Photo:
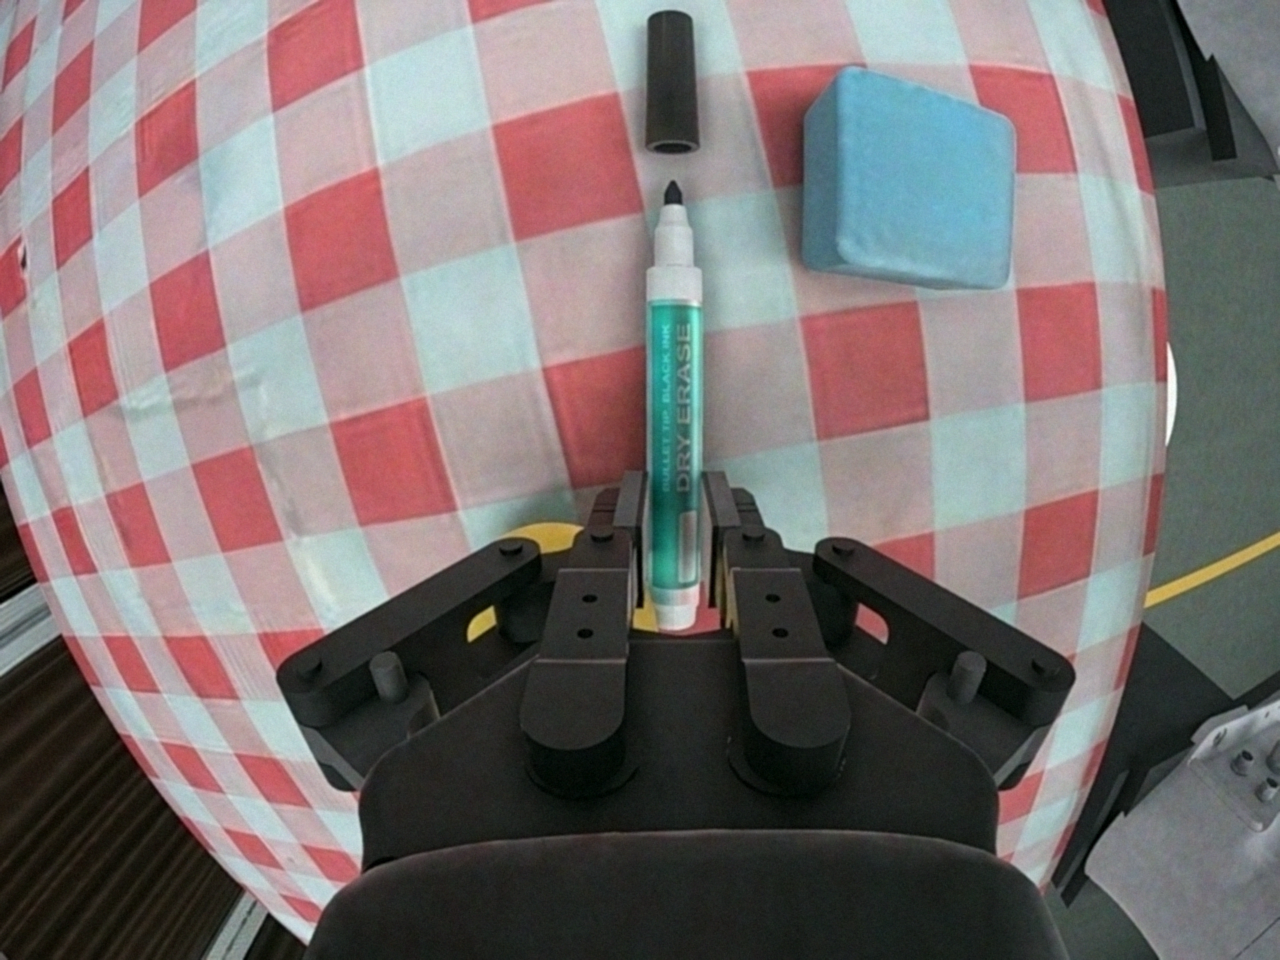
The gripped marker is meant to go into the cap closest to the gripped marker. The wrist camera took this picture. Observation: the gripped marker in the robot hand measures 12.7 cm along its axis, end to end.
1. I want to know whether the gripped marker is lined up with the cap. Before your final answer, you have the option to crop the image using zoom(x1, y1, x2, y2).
zoom(590, 100, 770, 280)
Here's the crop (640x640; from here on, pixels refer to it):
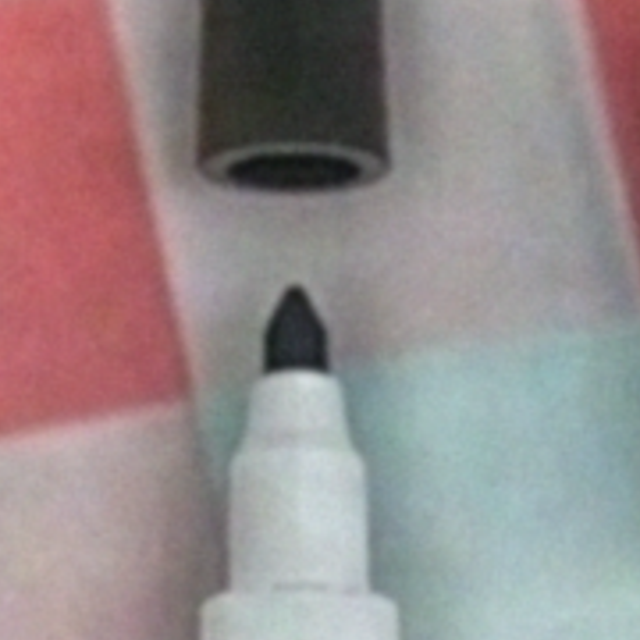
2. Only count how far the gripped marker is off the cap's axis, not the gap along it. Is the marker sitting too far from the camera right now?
No
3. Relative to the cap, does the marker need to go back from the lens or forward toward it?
Back from the lens, 4.5 mm.
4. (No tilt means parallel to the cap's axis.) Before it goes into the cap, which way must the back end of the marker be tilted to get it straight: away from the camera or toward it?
The back end must be tilted 7° away from the camera.
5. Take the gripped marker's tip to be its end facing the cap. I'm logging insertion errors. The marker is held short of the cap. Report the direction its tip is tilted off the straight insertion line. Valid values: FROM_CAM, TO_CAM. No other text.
FROM_CAM
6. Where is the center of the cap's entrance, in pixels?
[293, 170]
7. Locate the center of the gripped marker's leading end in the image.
[294, 286]
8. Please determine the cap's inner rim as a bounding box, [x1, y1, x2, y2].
[226, 152, 361, 187]
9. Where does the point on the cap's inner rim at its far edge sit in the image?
[294, 187]
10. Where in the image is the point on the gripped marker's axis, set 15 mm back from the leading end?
[297, 464]
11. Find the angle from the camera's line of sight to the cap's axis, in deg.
74
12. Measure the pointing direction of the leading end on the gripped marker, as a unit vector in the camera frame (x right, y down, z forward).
[-0.01, -0.98, -0.18]
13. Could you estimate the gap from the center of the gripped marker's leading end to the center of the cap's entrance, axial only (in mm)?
11.3
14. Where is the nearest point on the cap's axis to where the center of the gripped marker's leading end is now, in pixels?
[295, 299]
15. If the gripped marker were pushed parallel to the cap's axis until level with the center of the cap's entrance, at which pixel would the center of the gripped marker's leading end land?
[293, 155]
